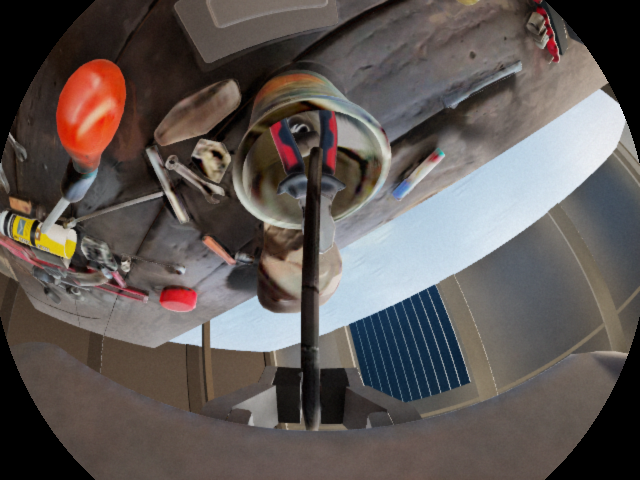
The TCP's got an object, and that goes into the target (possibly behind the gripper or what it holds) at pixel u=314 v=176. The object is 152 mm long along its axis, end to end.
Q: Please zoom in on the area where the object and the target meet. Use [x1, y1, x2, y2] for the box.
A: [140, 0, 460, 320]
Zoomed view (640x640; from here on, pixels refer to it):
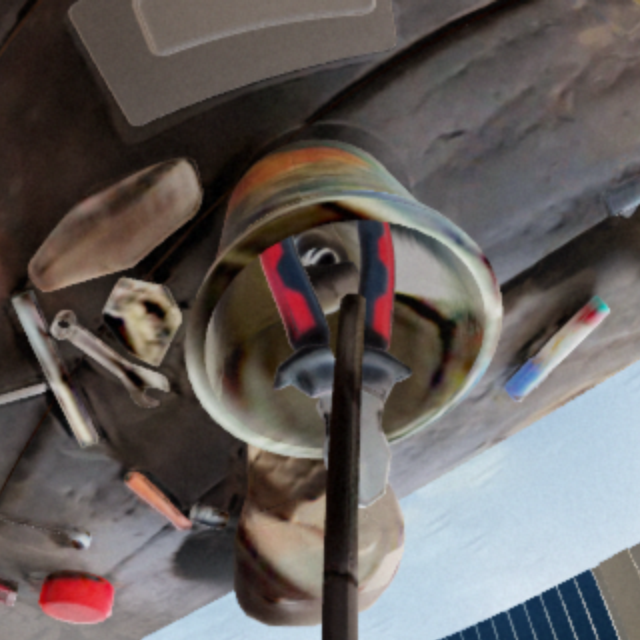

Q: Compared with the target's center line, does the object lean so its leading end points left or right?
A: Right

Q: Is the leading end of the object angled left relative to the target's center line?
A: No

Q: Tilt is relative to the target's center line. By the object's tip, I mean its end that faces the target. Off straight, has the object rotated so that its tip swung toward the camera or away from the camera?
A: Toward the camera

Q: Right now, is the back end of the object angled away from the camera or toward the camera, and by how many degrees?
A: Away from the camera, 10 degrees

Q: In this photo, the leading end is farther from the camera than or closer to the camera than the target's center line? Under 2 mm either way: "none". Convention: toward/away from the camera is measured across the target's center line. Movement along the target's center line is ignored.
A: Closer

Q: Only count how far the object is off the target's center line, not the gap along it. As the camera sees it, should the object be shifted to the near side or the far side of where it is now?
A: the far side
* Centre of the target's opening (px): [349, 353]
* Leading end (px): [353, 302]
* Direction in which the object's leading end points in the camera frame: [0.01, -0.92, 0.40]
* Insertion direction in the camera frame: [-0.19, -0.80, 0.57]
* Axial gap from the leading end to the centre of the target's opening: 4.0 mm
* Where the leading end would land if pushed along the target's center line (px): [350, 295]
